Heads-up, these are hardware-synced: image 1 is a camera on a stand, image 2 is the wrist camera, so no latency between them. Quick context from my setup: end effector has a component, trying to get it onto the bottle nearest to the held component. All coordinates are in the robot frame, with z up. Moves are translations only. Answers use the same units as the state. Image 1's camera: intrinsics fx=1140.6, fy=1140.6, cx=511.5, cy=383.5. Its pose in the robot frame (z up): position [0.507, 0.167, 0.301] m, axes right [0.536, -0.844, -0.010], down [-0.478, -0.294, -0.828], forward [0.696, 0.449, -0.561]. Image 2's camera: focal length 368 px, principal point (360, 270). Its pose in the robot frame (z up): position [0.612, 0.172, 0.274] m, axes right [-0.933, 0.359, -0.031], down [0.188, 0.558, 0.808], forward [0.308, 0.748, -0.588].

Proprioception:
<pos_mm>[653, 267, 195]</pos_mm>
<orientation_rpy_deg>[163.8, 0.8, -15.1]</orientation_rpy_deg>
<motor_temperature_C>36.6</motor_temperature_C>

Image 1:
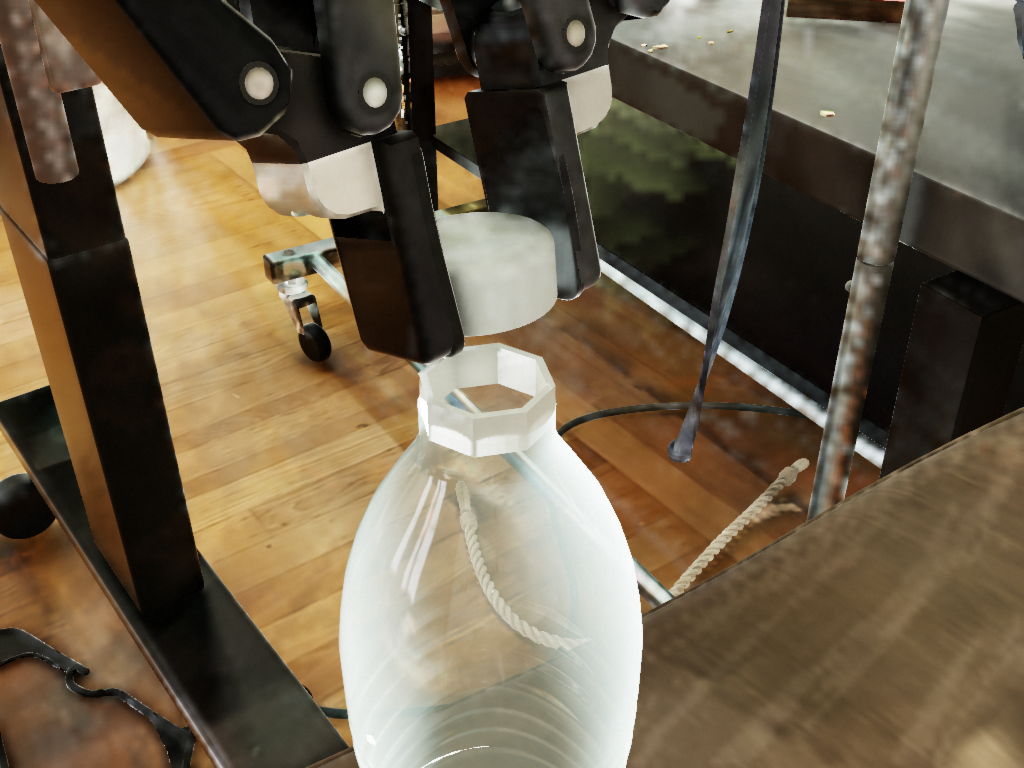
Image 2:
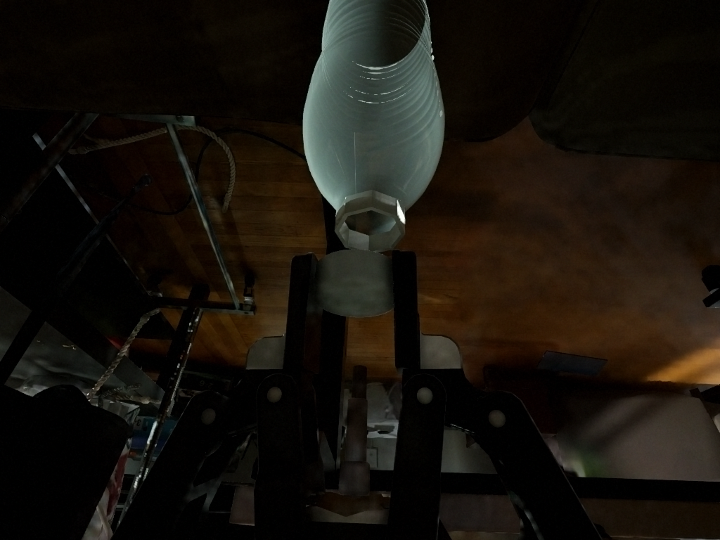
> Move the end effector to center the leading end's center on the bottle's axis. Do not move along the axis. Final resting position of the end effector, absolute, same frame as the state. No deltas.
[646, 260, 195]

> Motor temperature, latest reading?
36.6 C

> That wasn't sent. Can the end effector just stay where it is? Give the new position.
[653, 267, 195]
